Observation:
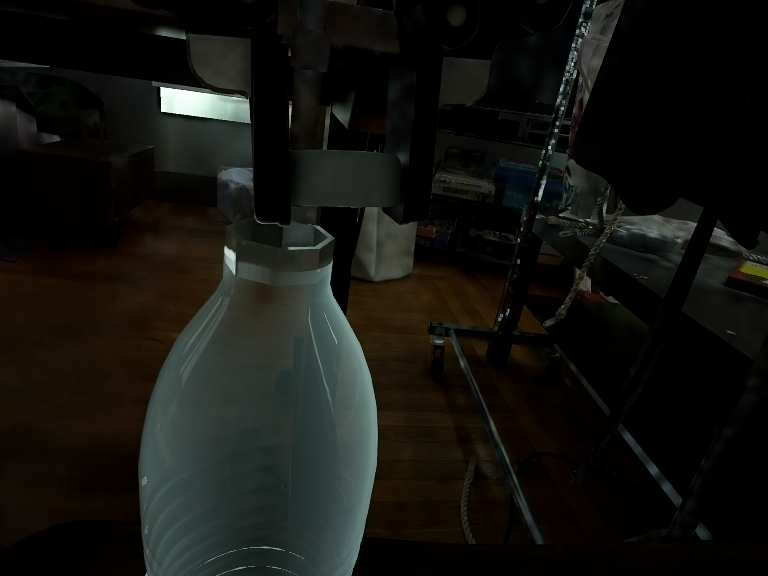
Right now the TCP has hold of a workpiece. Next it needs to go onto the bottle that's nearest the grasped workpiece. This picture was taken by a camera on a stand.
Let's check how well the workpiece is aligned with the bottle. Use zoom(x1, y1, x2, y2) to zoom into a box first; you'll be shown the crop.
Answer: zoom(190, 0, 570, 380)
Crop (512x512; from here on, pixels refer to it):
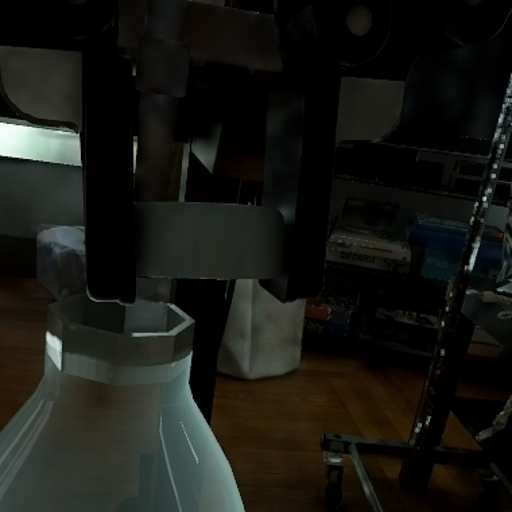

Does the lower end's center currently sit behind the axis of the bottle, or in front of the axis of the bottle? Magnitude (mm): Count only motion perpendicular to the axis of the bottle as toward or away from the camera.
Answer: Behind, 8 mm

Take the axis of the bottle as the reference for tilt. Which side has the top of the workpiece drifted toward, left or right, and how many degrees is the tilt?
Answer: Left, 5°

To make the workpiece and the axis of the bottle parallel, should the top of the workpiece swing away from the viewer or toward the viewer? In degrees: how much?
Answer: Toward, 12°

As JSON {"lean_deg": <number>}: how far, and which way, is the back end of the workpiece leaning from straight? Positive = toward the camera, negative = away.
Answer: {"lean_deg": -12}

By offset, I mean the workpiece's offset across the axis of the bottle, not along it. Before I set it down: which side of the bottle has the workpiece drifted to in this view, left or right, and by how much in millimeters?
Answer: Right, 13 millimeters

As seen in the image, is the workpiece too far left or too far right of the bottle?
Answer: Too far right

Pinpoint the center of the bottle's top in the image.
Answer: (122, 312)

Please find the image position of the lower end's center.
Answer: (201, 275)

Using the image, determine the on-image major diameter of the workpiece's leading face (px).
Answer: 164 px

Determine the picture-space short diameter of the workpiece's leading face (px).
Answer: 6 px

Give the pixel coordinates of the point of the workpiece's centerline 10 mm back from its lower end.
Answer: (201, 219)

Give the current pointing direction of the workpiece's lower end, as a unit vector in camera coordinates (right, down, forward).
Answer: [-0.03, 0.98, 0.20]

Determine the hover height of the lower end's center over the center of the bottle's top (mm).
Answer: 6 mm

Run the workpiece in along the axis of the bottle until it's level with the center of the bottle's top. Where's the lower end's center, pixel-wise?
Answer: (197, 307)

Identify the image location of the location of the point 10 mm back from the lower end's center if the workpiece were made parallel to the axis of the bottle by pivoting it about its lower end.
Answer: (207, 220)

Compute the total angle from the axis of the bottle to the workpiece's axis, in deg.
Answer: 13°
